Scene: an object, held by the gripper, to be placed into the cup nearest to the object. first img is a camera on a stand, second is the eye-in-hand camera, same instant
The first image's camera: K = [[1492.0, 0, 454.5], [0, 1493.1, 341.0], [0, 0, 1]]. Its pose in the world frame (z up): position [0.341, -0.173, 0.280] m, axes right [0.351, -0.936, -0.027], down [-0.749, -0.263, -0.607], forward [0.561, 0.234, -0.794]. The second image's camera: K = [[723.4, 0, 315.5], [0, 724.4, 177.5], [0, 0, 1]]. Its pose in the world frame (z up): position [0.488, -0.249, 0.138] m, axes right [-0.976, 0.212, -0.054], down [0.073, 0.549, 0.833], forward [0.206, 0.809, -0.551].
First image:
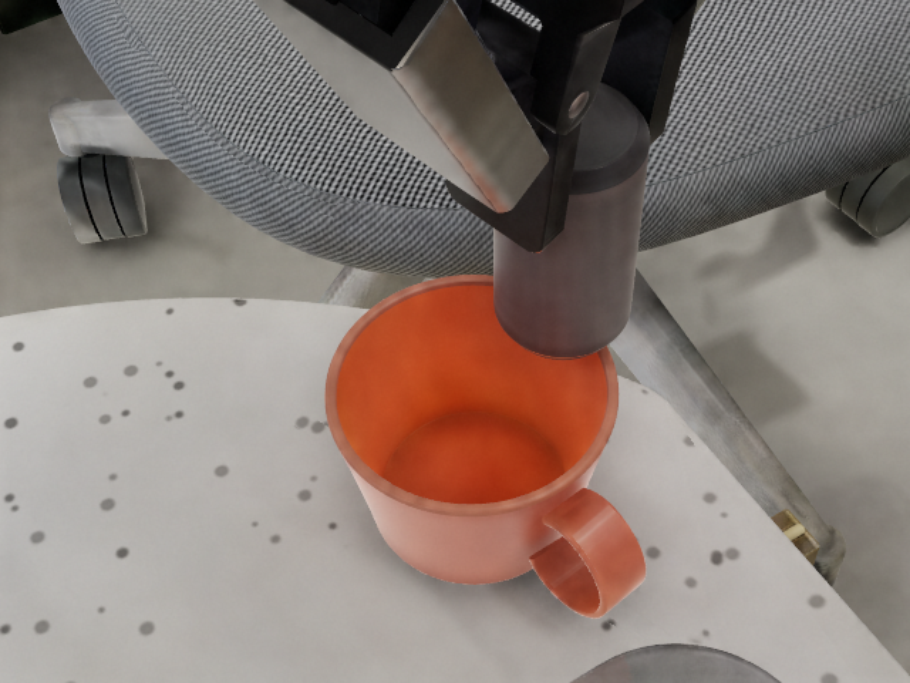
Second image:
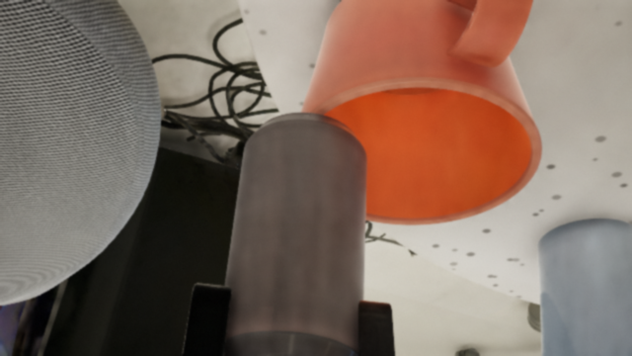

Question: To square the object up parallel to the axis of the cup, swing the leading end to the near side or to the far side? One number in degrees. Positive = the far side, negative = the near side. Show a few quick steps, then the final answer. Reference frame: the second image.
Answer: Leading end at (306, 144)
30 mm back along its center line: (296, 262)
If it were straight, that would be at (297, 263)
The difference has a component of 0.2 px to the near side
At about 2.24 px/mm, that's 0.2 / 2.24 = 0.1 mm
Its back end leans asin(0.1 / 30) = 0° that way
=> 0
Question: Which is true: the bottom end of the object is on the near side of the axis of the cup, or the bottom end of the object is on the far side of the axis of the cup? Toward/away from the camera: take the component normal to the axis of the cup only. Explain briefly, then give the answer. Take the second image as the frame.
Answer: The second image: leading end at (306, 144), cup at (413, 164)
The first image: leading end at (561, 313), cup at (471, 386)
Let g be the gap along the axis, d the offset away from the second image's camera, and s the offset to the right in the second image
s ≈ -24.7 mm
In the second image it looks -5.0 mm out along the axis: 0.82 g + 0.57 d + 0.05 s = -5.0
In the first image it looks 18.9 mm across the axis (right is positive): -0.85 d - 0.53 s = 18.9
Solving: g = 0.2 mm, d = -6.8 mm
=> near side
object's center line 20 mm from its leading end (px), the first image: (565, 249)
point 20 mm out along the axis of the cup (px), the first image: (469, 323)
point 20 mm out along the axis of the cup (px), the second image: (414, 239)
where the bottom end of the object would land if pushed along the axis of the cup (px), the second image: (306, 144)
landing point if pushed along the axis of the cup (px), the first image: (561, 314)
